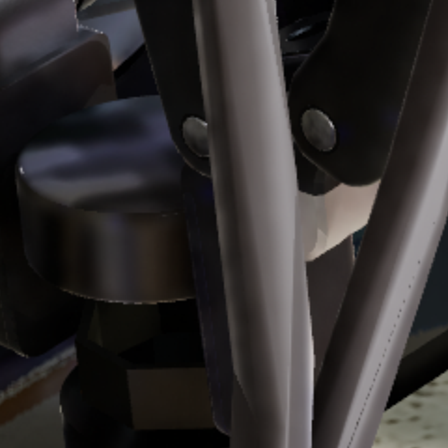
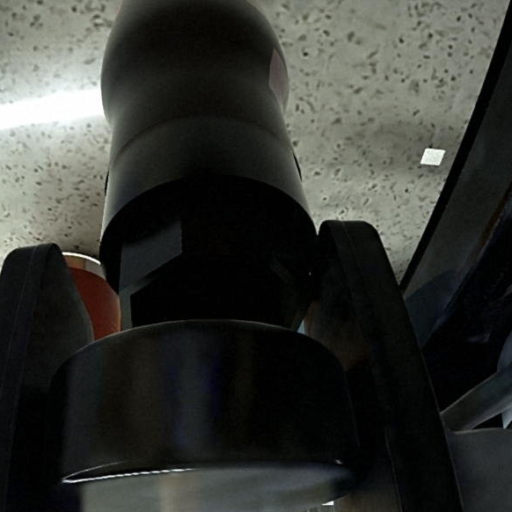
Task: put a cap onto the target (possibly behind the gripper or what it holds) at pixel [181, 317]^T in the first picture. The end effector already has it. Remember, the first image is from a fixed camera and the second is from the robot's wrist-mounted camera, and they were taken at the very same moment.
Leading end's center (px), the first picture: (159, 242)
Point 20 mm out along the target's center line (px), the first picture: (166, 173)
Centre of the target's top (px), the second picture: (214, 317)
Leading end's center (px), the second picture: (198, 395)
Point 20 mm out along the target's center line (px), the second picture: (225, 461)
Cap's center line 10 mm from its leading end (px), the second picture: (202, 483)
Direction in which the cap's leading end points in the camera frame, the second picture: [-0.06, -0.86, 0.51]
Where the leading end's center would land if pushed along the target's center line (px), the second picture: (192, 297)
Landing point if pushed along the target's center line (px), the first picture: (170, 339)
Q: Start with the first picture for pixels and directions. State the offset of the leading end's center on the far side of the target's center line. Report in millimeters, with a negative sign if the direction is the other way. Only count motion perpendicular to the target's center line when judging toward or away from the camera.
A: -5
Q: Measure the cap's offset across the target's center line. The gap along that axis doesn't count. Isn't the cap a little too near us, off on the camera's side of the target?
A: Yes
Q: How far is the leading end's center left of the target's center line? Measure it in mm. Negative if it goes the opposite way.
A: 2
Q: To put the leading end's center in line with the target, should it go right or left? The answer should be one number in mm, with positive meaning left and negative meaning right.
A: -2
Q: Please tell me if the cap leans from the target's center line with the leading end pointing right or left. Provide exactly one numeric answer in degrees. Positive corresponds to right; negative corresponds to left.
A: -1
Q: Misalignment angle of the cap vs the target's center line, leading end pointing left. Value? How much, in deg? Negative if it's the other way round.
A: 1
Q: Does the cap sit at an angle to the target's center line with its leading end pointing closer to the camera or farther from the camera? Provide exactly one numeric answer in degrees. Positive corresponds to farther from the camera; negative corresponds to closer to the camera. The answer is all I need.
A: -1
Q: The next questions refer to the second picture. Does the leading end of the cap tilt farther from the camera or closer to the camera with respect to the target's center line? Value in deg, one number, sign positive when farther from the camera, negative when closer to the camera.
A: -1
